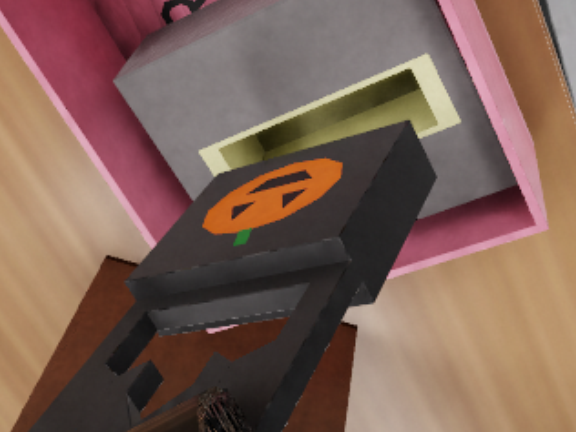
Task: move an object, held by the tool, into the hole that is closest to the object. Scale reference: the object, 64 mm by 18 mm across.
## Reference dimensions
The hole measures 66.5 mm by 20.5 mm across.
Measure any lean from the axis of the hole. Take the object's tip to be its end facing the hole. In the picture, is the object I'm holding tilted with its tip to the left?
No
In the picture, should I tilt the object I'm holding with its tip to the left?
Yes
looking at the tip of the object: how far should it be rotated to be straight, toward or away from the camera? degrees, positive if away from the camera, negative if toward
+6°
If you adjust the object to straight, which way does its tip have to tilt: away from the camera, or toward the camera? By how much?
Away from the camera, 6 degrees
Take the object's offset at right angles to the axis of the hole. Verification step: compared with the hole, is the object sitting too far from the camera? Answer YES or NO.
NO
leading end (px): x=321, y=175
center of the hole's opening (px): x=325, y=137
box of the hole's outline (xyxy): [217, 67, 439, 199]
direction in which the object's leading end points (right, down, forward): [0.39, -0.53, 0.76]
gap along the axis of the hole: 30.4 mm
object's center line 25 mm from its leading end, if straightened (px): x=309, y=226
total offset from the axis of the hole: 5.1 mm
